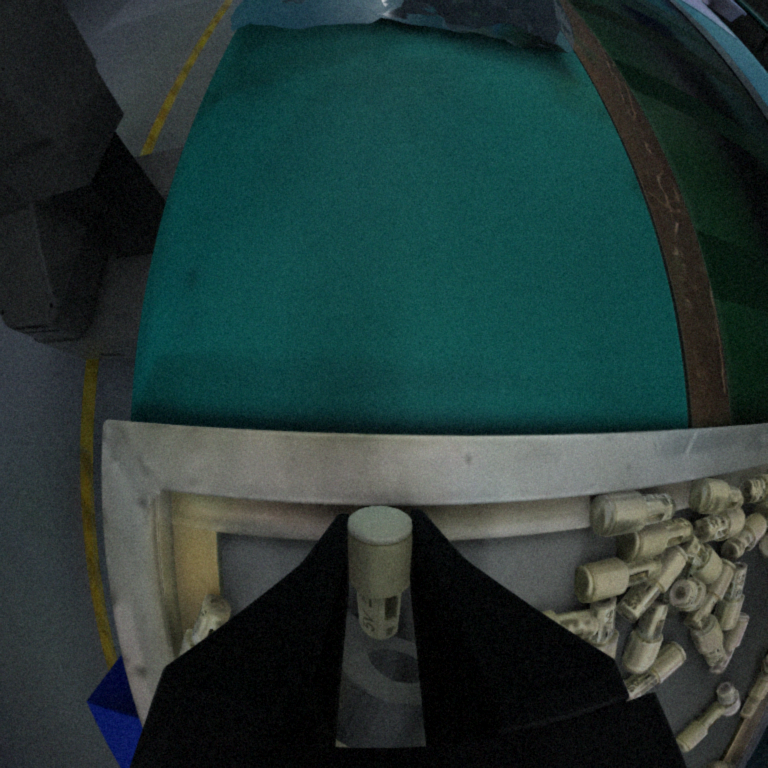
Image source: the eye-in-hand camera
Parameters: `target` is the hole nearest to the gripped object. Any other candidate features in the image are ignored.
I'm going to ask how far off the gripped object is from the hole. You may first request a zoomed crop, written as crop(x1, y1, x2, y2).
crop(230, 490, 480, 740)
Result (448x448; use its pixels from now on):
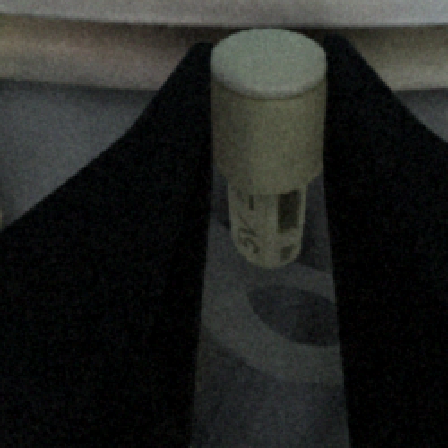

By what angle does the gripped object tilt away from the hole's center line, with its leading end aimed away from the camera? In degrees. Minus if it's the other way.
25

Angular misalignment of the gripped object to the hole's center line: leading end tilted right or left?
Right

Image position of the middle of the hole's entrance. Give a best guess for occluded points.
(300, 314)

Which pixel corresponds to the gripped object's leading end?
(265, 243)

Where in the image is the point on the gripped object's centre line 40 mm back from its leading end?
(268, 78)

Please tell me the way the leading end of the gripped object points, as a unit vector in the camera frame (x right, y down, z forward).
[-0.02, 0.98, 0.19]

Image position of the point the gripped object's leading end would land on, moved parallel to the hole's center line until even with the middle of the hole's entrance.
(242, 298)

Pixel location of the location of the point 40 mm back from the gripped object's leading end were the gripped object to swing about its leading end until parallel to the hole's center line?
(337, 58)
